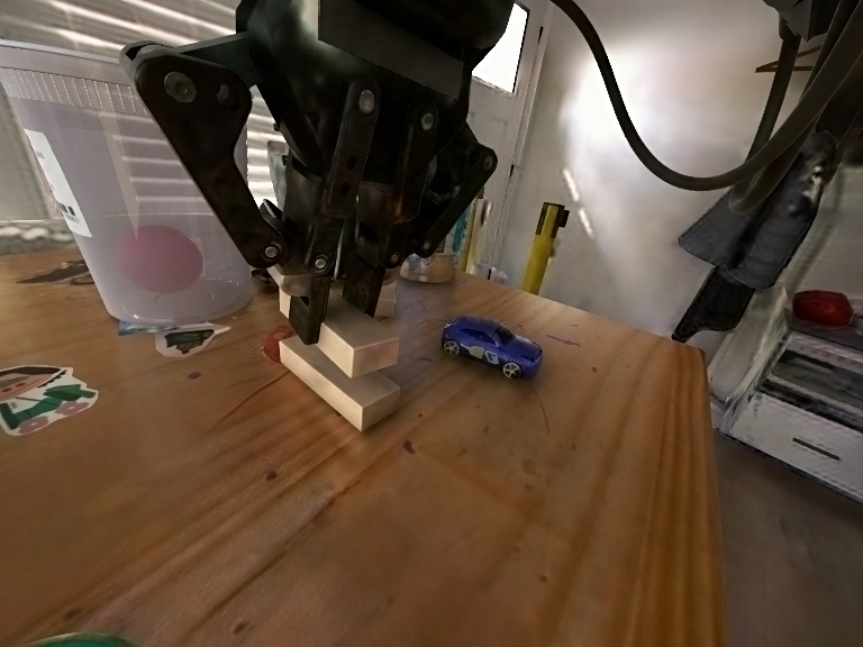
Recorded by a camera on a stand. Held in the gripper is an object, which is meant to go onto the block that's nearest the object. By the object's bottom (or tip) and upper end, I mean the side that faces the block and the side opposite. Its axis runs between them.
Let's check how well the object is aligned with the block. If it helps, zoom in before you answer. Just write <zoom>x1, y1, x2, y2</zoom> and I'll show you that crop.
<zoom>240, 220, 440, 420</zoom>
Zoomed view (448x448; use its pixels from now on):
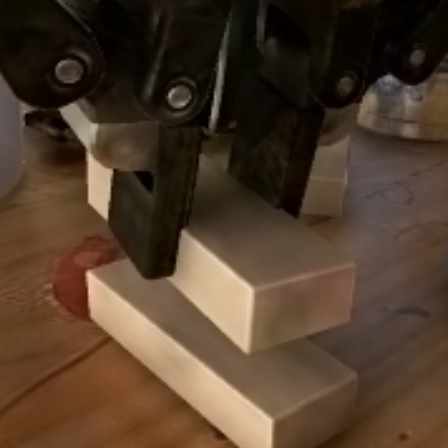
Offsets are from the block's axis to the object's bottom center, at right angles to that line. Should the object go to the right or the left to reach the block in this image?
The right
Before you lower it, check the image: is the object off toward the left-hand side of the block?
Yes
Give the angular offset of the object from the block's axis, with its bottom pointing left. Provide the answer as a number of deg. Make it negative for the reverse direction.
2
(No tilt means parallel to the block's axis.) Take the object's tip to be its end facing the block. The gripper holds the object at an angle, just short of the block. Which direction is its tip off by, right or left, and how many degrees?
Left, 2 degrees
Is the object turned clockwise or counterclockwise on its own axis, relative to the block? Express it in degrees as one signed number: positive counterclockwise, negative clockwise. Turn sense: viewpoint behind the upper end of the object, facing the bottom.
-6
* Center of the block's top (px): x=213, y=318
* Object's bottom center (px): x=207, y=258
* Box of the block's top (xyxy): [83, 242, 361, 422]
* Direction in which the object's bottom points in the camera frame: [-0.16, 0.90, 0.41]
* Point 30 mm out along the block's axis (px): x=213, y=204
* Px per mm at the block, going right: 4.4
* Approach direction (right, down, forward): [-0.12, 0.89, 0.44]
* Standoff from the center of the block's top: 16.9 mm
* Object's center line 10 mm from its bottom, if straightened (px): x=207, y=218
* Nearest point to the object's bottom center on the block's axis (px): x=213, y=255
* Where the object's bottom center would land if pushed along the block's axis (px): x=207, y=320
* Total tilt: 3°
